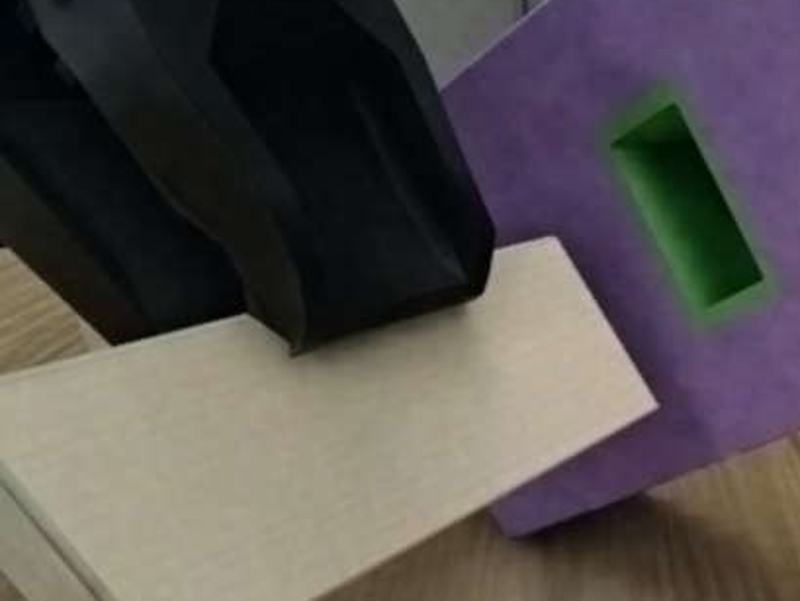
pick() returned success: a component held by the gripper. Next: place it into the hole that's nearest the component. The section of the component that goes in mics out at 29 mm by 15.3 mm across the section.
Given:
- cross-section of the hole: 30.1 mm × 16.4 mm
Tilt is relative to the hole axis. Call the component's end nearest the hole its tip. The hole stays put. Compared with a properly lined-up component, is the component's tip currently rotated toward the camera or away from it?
The tip is rotated 2° toward the camera.
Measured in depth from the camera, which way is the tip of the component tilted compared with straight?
Toward the camera
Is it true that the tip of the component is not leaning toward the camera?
No
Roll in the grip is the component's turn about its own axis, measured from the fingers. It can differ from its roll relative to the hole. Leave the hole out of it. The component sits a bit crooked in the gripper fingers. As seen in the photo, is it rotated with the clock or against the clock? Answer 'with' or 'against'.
with
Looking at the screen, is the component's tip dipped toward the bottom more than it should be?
No
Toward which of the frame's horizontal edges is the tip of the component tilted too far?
Toward the top edge
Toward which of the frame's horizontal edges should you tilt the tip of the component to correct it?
Toward the bottom edge
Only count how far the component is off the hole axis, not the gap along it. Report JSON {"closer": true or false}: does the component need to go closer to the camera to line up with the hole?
{"closer": true}
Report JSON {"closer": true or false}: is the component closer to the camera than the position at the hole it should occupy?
{"closer": false}
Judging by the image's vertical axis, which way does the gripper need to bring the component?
Up
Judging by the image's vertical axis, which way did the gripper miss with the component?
Down
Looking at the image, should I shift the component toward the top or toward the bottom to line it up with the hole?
Shift it toward the top of the image.
